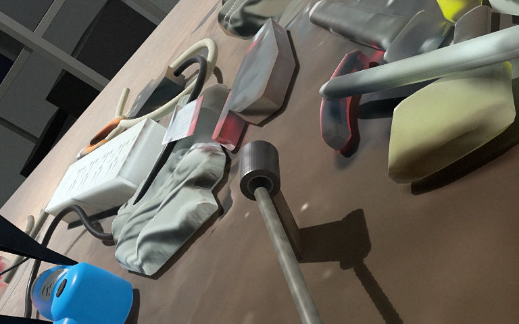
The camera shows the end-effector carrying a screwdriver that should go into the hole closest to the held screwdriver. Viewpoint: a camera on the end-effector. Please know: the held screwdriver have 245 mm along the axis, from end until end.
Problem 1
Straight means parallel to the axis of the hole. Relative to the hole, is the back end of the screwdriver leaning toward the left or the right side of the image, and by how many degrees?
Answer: Toward the right side, 8.5 degrees
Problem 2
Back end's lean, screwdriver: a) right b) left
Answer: a
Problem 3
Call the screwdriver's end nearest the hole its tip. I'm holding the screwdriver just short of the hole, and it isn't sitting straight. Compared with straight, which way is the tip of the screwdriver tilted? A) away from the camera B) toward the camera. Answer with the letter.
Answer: A
